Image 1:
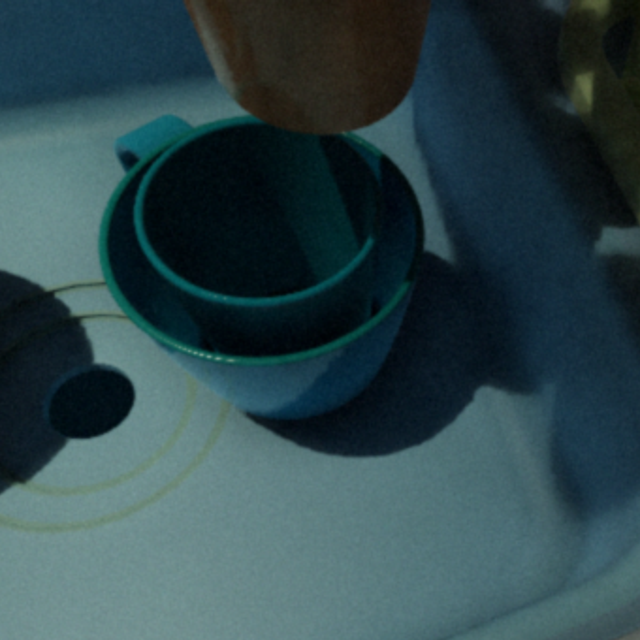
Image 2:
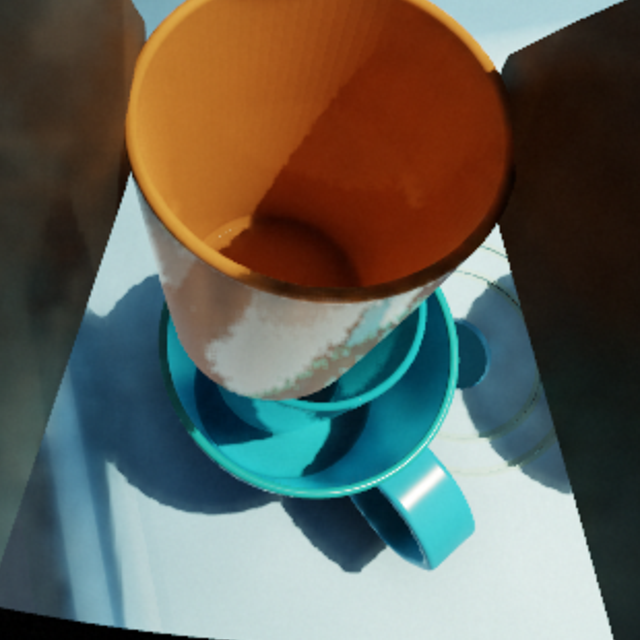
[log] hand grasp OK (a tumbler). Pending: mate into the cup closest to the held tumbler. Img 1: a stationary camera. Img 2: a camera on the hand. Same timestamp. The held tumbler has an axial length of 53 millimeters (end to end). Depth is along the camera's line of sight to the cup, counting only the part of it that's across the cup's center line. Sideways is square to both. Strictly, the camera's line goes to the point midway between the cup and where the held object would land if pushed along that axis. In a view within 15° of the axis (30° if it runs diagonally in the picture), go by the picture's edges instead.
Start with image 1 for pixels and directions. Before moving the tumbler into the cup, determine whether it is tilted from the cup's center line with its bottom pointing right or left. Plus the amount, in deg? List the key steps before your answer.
Bottom at [317, 60]
10 mm back along its center line: [312, 9]
If it were straight, that would be at [311, 6]
The difference has a component of 0.7 px right
At about 7.15 px/mm, that's 0.7 / 7.15 = 0.1 mm
Its top leans asin(0.1 / 10) = 1° that way, so its bottom points left
So: Left, 1°

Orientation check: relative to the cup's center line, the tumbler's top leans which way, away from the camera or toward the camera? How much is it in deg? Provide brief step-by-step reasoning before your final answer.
Bottom at [317, 60]
10 mm back along its center line: [312, 9]
If it were straight, that would be at [311, 6]
The difference has a component of 3.4 px toward the camera
At about 4.82 px/mm, that's 3.4 / 4.82 = 0.7 mm
Its top leans asin(0.7 / 10) = 4° that way, so its bottom points away from the camera
So: Toward, 4°

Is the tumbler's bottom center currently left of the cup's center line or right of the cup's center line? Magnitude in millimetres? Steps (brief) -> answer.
Bottom at [317, 60], cup at [263, 203]
Gap along the axis ≈ 23.6 mm
Pushed straight in, it lands at [330, 161]
Its miss has a component of 73.6 px right
Scale that way ≈ 5.88 px/mm
Offset = 73.6 / 5.88 = 12.5 mm
So: Right, 12.5 mm

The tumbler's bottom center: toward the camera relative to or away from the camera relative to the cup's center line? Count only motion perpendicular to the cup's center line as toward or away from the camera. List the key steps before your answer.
Image 1: bottom at [317, 60], cup at [263, 203]
Image 2: bottom at [270, 305], cup at [316, 297]
Let g be the gap along the axis, d the offset away from image 1's camera, and s the offset to the right in image 1
s ≈ 12.5 mm
In image 1 it looks 20.2 mm out along the axis: 0.63 g + 0.78 d - 0.05 s = 20.2
In image 2 it looks -4.4 mm out along the axis: 0.36 g - 0.76 d - 0.54 s = -4.4
Solving: g = 23.2 mm, d = 7.9 mm
So: Away
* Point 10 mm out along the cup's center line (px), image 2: [326, 279]
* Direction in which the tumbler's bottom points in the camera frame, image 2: [-0.07, 0.47, 0.88]
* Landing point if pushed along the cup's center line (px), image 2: [253, 346]

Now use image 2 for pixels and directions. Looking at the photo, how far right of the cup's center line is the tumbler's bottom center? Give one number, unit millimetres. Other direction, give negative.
-6.3
